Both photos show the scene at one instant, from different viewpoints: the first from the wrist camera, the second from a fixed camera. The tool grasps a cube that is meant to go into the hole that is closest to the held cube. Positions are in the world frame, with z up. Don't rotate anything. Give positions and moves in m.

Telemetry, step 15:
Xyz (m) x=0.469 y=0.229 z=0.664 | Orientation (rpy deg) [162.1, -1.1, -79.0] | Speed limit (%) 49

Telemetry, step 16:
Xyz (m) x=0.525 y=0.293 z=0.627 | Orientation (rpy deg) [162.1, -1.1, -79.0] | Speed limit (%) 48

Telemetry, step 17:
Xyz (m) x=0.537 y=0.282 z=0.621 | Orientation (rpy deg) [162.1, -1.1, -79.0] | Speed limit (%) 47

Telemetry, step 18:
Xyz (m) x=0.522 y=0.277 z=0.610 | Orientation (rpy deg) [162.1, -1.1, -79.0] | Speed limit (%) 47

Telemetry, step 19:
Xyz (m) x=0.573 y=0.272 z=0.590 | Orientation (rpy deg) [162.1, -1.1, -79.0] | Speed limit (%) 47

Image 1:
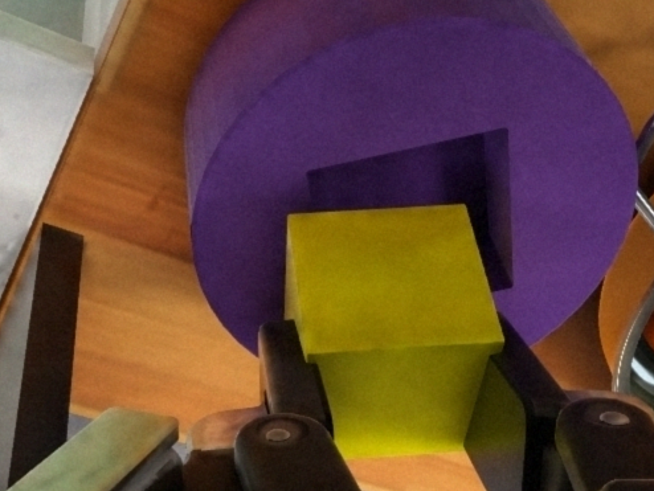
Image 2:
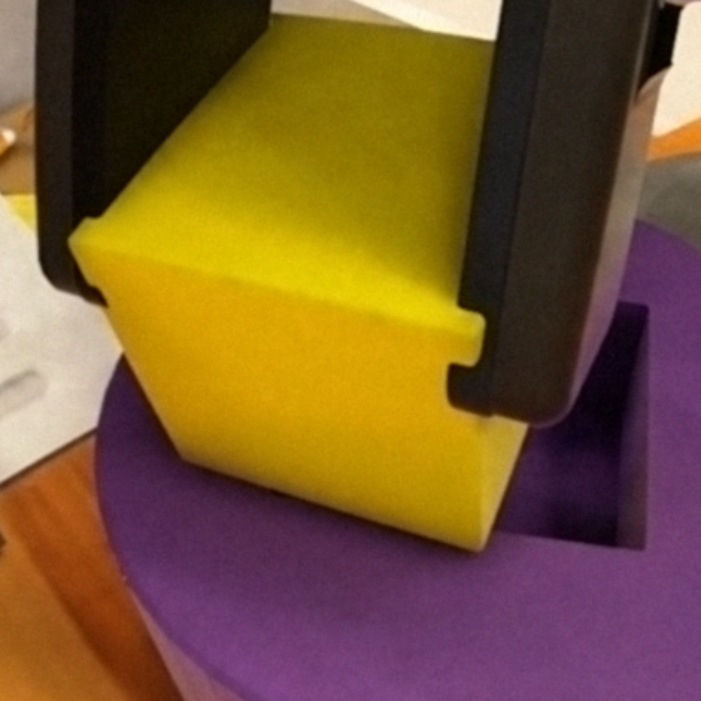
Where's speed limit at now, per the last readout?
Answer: 47%

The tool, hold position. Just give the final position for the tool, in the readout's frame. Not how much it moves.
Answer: x=0.573 y=0.272 z=0.590

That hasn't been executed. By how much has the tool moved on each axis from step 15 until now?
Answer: x=0.104 y=0.043 z=-0.074
